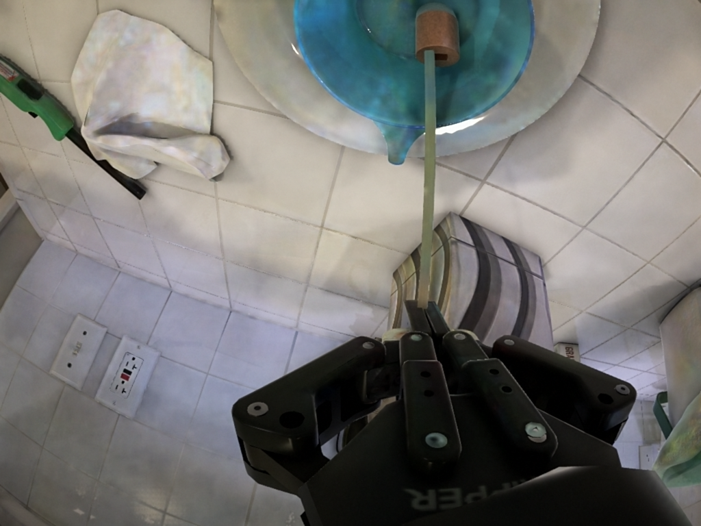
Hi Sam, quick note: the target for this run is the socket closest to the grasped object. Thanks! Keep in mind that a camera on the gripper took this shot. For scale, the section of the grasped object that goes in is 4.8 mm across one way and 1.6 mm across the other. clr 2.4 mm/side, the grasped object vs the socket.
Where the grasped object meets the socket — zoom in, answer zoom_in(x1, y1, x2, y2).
zoom_in(380, 20, 480, 120)
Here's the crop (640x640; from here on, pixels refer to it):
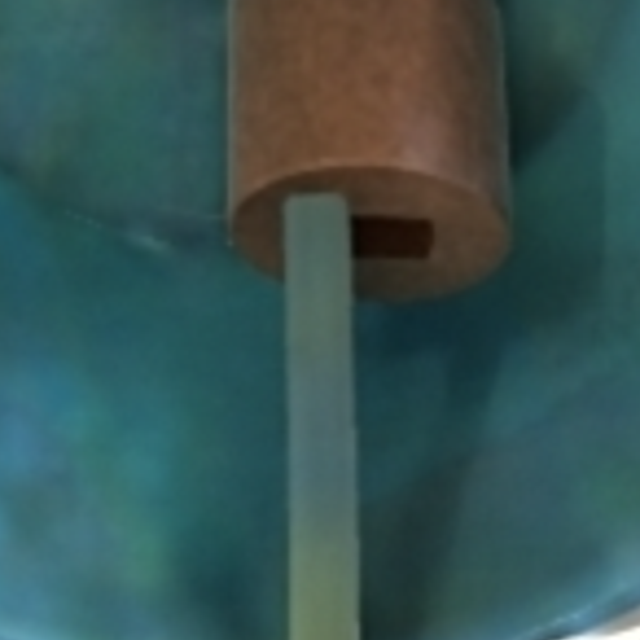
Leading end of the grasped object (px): (316, 197)
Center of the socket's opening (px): (369, 237)
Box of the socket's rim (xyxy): [304, 213, 434, 260]
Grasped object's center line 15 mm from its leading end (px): (320, 383)
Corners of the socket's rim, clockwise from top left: (304, 213), (434, 218), (432, 260), (306, 255)

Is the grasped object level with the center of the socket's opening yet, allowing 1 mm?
Yes
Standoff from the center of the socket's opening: 0.7 mm
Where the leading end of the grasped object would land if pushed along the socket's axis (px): (315, 190)

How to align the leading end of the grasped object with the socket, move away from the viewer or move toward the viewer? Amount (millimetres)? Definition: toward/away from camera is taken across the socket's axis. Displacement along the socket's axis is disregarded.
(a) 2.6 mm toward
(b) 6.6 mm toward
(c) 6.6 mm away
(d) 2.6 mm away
c

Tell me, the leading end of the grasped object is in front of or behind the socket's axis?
In front

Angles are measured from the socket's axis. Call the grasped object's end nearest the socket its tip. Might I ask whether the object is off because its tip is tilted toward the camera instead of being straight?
Yes

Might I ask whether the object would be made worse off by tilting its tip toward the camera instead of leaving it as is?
Yes

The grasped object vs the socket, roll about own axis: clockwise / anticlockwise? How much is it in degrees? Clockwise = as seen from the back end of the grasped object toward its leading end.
Unclear from this view: probably between 11° clockwise and 20° anticlockwise. A closer look or another angle would help.

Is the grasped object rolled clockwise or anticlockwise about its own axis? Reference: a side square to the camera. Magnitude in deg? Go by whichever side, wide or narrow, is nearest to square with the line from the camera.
Can't tell exactly from this view: somewhere between 18° clockwise and 13° anticlockwise. I'd look again from closer, or from another side.
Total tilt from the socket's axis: 7°
